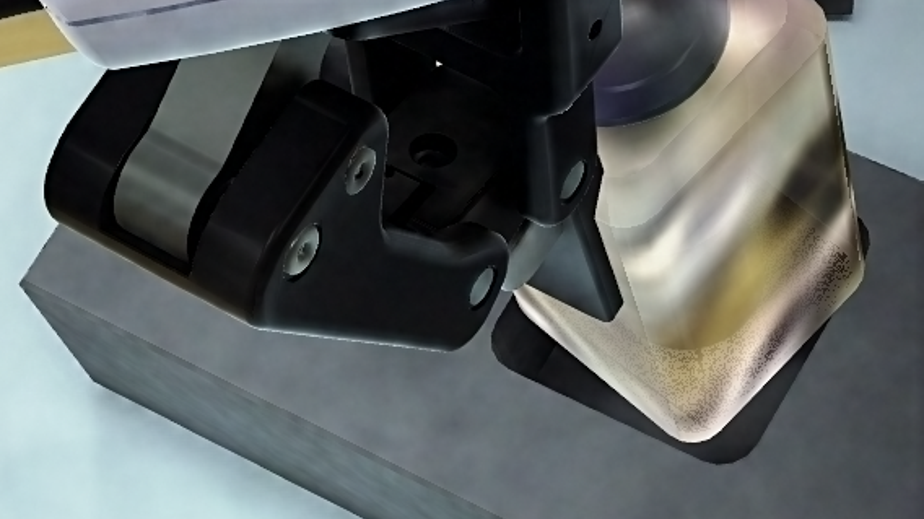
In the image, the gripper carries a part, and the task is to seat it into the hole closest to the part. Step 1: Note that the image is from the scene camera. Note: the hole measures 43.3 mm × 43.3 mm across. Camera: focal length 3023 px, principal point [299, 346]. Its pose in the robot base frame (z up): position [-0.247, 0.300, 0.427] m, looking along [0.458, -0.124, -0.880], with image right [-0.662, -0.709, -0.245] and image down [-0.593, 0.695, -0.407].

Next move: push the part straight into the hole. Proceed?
Not yet. Roll the part 14° counterclockwise, as seen from its rear end. Then guide it straight in.

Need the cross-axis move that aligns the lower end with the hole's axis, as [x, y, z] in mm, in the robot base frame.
[1.3, 1.3, 0.0]

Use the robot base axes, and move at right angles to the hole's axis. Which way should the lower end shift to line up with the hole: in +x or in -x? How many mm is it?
+x, 1 mm

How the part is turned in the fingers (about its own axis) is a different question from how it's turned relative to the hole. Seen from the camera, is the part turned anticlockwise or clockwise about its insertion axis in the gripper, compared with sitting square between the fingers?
Clockwise

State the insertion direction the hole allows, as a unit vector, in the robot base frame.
[0.00, 0.00, -1.00]

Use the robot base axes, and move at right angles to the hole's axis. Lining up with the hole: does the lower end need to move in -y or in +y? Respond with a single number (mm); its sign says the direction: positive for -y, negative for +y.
-1
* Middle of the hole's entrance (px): [678, 290]
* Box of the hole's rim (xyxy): [476, 114, 884, 477]
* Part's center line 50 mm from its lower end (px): [644, 126]
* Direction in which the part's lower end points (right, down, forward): [0.23, 0.39, 0.89]
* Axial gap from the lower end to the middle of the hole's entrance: 2 mm
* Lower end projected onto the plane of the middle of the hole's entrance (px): [691, 289]
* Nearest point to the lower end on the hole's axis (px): [676, 284]
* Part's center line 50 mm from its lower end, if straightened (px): [638, 119]
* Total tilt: 2°
